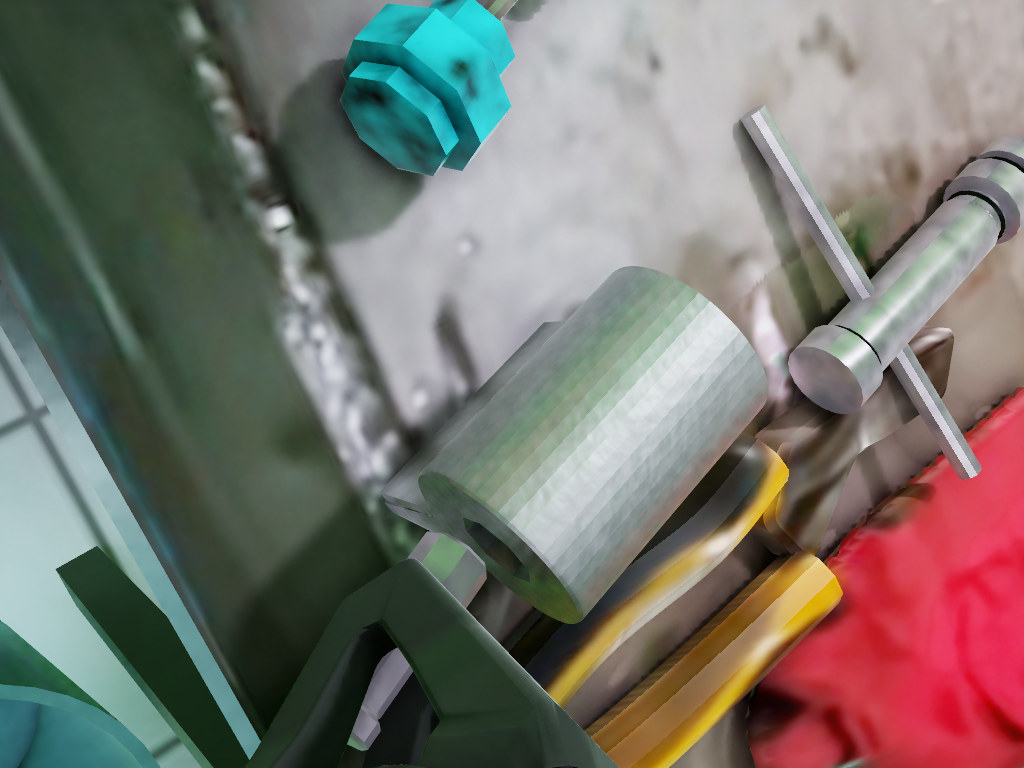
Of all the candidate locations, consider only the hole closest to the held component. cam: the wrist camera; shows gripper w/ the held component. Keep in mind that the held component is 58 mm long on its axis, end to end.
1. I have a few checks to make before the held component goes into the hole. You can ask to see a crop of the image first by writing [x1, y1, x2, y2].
[330, 450, 580, 700]
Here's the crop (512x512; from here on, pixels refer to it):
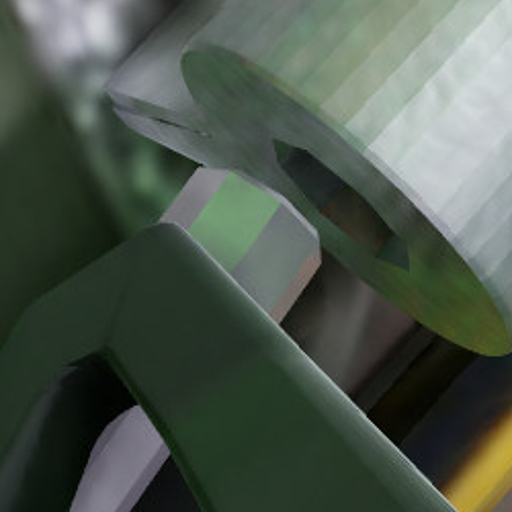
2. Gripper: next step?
Tilt the held component's back end 7 degrees left and 6 degrees to the far side, pivoting on its leading end. Shift the held component 4 mm right and 4 mm to the near side. Then push it straight in.
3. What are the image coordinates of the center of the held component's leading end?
x=264, y=208
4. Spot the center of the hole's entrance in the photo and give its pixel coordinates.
x=341, y=205
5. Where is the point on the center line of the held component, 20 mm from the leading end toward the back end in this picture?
x=115, y=417
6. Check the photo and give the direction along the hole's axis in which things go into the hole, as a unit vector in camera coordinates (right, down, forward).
[0.66, -0.68, 0.32]
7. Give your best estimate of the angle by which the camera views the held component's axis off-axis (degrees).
73 degrees
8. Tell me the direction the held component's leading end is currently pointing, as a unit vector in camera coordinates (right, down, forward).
[0.54, -0.72, 0.43]
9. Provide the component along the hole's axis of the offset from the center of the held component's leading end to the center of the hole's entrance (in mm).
3 mm
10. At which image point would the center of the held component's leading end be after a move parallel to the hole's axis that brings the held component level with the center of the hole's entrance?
x=293, y=177
